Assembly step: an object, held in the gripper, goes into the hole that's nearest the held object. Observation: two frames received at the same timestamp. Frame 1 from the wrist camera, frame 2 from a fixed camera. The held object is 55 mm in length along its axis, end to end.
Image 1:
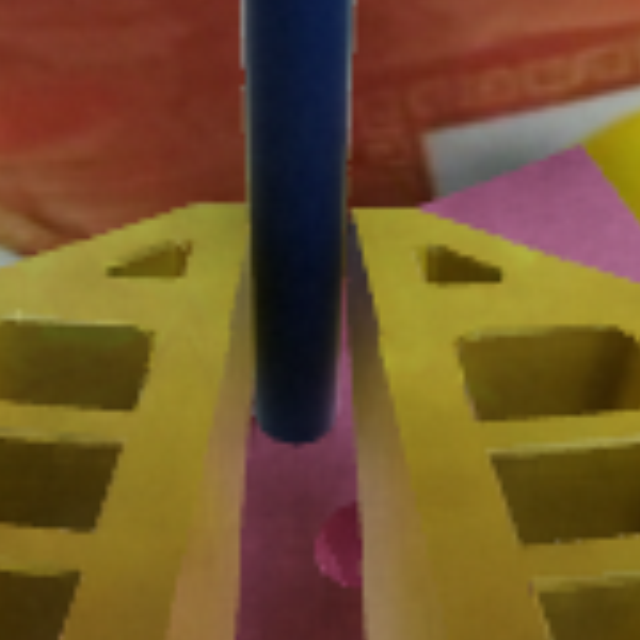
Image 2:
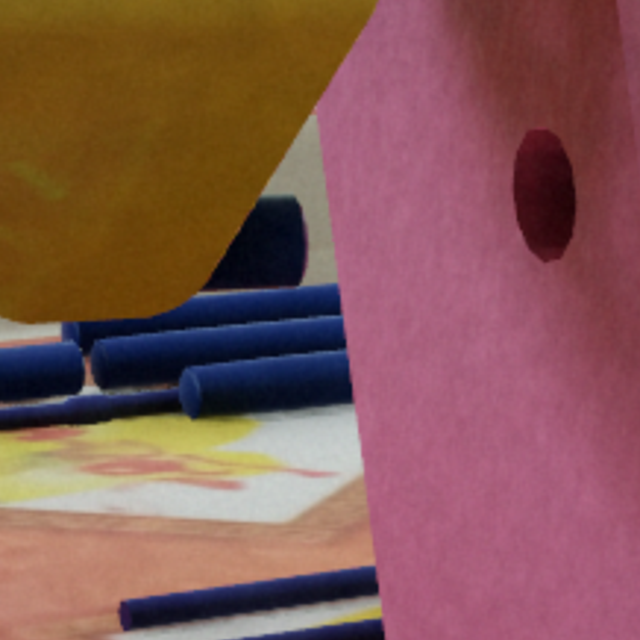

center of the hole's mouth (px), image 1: [370, 542]
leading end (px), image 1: [296, 415]
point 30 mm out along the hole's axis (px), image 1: [306, 368]
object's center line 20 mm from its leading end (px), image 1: [296, 265]
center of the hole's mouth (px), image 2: [544, 194]
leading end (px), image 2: [301, 240]
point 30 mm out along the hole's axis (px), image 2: [178, 223]
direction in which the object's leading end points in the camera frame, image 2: [0.94, -0.06, 0.33]
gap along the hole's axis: 21.5 mm
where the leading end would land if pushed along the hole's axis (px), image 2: [559, 218]
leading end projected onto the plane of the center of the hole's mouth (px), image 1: [342, 532]

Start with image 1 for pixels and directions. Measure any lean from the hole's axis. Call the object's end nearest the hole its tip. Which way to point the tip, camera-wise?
Toward the camera.

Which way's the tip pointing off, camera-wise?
Away from the camera.

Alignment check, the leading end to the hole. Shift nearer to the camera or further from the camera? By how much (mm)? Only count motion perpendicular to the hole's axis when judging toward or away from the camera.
2.2 mm nearer

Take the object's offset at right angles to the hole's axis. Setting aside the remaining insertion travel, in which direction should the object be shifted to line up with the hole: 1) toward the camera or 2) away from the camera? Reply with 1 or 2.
1

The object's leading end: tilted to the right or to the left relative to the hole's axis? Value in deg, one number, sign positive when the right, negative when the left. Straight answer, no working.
-11

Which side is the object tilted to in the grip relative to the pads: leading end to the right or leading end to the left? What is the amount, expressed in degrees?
0°

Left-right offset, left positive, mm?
2.1 mm

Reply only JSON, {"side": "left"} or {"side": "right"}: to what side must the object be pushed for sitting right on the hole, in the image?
{"side": "right"}

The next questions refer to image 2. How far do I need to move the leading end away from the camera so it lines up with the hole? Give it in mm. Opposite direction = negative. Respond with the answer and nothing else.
2.3
